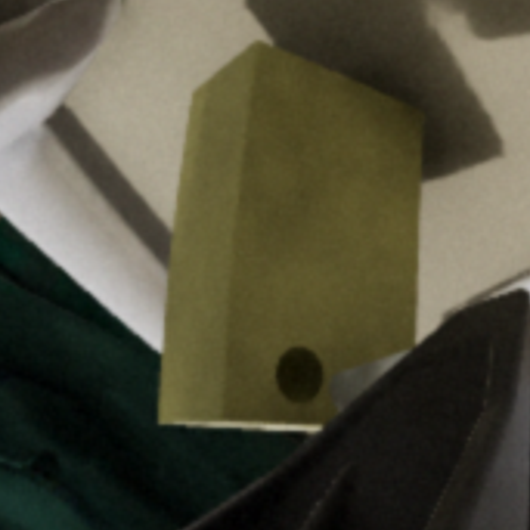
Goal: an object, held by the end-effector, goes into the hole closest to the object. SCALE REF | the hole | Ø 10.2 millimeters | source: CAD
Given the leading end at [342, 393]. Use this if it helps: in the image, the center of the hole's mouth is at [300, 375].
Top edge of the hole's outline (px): [297, 346]
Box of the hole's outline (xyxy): [276, 346, 323, 403]
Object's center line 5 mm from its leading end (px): [366, 386]
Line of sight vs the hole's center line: 34°
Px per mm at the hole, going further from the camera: 4.6
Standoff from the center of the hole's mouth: 10 mm
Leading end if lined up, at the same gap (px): [332, 371]
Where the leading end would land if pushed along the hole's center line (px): [309, 396]

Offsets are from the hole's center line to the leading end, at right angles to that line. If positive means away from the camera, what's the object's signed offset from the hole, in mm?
+2 mm

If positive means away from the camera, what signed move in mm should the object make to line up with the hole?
-2 mm

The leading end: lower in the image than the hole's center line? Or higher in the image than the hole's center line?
Lower

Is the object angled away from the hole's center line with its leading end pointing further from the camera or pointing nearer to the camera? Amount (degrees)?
Can't tell exactly from this view: somewhere between 23° nearer and 7° further. I'd look again from closer, or from another side.

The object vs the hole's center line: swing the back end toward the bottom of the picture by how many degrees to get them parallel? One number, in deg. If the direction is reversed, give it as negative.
+10

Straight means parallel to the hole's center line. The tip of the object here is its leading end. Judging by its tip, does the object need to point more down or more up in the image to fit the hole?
up
